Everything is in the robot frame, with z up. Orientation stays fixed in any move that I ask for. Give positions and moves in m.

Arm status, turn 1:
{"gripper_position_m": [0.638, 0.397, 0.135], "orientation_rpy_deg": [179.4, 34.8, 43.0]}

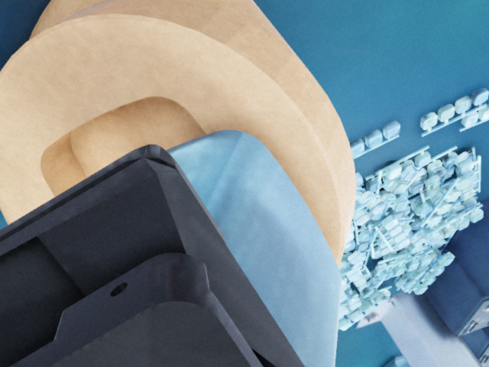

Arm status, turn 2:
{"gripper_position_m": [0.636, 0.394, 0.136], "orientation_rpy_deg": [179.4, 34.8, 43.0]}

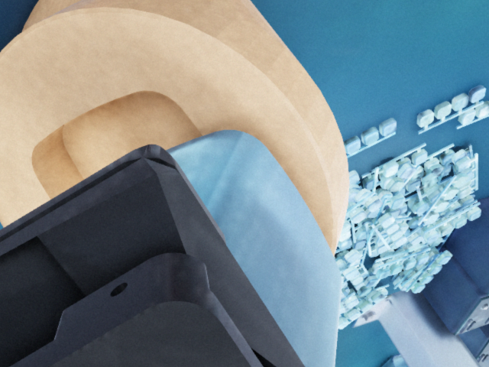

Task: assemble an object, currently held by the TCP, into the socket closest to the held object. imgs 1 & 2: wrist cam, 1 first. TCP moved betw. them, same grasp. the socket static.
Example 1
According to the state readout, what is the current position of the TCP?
[0.636, 0.394, 0.136]
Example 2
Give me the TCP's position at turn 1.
[0.638, 0.397, 0.135]
